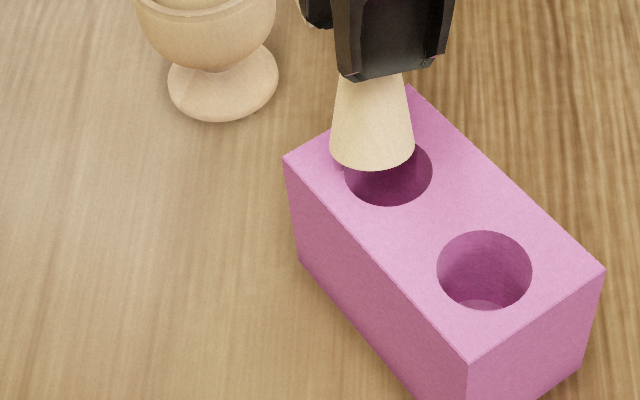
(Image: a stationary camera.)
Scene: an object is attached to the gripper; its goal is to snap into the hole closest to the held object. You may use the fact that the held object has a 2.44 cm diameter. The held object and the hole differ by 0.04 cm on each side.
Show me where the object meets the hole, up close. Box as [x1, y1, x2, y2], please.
[260, 40, 470, 250]
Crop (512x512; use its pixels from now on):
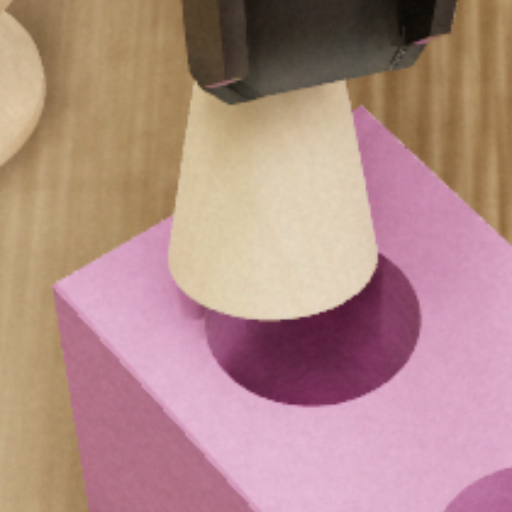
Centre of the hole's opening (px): [312, 319]
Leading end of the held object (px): [272, 258]
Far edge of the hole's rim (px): [308, 236]
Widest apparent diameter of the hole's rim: 216 px
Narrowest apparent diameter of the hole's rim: 169 px
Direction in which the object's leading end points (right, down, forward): [0.05, 0.78, 0.63]
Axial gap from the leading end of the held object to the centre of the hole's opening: 4.4 mm
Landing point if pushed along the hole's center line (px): [273, 281]
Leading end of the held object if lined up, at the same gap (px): [311, 295]
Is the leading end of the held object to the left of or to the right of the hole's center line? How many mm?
4.3 mm left
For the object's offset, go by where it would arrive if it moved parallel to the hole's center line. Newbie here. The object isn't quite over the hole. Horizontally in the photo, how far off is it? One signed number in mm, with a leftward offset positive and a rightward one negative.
+4.3 mm
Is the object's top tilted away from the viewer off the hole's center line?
Yes
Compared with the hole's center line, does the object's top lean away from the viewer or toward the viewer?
Away
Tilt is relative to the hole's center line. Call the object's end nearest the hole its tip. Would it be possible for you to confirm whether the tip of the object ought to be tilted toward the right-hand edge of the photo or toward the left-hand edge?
It ought to be tilted toward the right-hand edge.
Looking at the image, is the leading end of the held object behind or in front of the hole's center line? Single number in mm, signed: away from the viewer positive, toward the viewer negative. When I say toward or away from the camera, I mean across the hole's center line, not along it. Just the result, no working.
5.9
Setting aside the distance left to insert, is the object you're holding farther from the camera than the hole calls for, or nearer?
Farther
